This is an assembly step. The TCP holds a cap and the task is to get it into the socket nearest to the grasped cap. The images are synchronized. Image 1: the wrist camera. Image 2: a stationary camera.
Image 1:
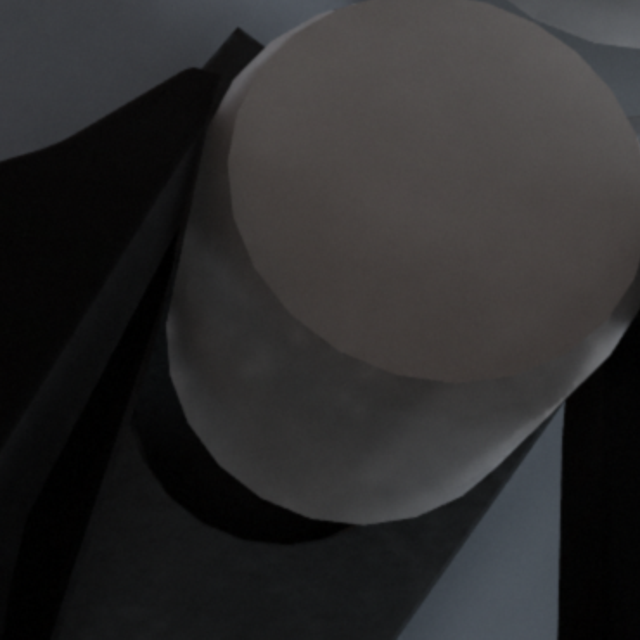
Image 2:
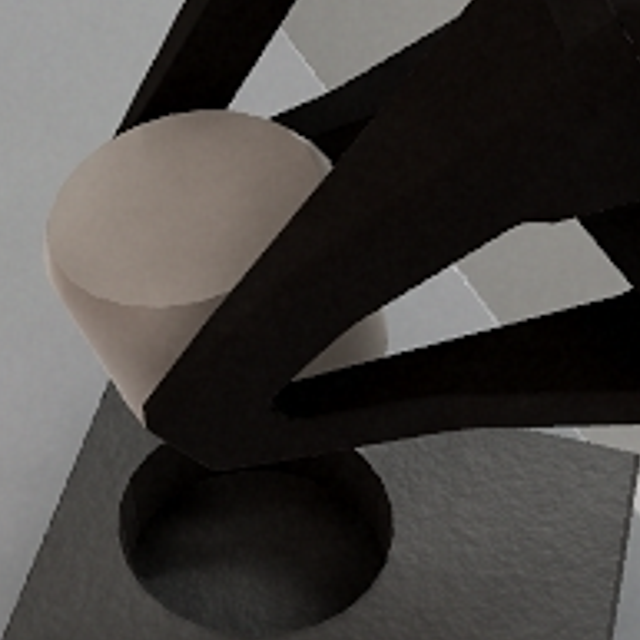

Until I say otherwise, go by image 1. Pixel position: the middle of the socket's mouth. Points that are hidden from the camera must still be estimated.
(295, 365)
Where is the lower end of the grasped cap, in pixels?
(360, 328)
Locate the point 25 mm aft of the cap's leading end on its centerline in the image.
(429, 202)
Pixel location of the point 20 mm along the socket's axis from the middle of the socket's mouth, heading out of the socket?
(304, 339)
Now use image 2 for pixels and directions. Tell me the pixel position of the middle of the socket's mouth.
(257, 519)
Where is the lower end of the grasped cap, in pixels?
(253, 349)
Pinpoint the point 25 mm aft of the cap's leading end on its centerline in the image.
(197, 226)
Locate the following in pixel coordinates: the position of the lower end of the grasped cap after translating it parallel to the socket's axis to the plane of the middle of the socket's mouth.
(258, 495)
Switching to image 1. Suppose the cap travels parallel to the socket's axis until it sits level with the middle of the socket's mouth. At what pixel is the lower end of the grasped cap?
(328, 381)
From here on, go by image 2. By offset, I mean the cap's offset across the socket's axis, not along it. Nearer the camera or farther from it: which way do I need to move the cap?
Nearer the camera.
